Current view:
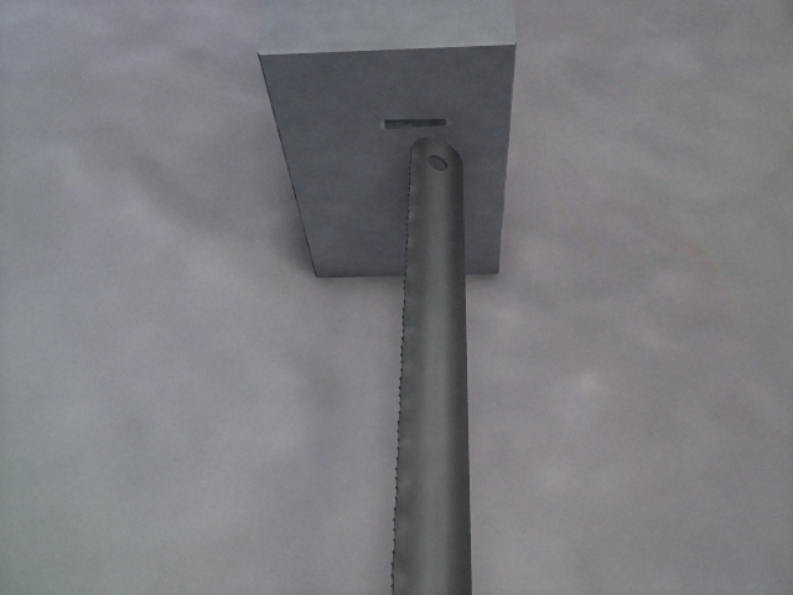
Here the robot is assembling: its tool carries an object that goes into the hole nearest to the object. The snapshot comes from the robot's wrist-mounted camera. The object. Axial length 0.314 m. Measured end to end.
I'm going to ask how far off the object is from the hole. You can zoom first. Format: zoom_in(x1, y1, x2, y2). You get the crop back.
zoom_in(340, 80, 550, 290)
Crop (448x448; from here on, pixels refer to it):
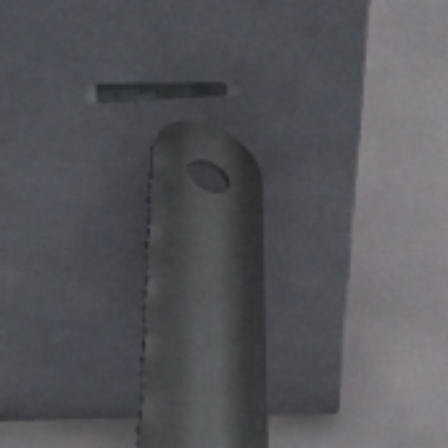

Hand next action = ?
Swing the object's back end 6 deg away from the camera, pivoting on its leading end. Shift the object 4.0 mm left and 1.8 mm towards the camera. Then guide it straight in.
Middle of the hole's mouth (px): [161, 92]
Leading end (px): [207, 127]
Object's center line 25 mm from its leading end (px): [205, 334]
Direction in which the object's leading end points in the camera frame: [0.04, -0.77, 0.63]
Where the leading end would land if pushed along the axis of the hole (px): [207, 106]
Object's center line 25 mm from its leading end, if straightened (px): [211, 355]
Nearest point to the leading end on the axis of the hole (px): [161, 113]
